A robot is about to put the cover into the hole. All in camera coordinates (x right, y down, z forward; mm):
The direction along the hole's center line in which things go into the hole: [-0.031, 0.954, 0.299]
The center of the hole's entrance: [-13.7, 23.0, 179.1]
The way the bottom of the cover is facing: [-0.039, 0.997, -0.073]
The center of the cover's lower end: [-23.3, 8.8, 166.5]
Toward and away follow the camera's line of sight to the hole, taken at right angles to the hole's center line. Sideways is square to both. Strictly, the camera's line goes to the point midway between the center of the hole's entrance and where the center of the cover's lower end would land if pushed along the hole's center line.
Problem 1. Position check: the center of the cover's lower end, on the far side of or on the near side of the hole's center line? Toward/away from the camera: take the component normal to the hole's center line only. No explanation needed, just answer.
near side

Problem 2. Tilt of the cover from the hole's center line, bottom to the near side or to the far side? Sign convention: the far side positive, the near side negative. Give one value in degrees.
-21

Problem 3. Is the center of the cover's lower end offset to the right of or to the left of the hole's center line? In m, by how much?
left, 0.0108 m
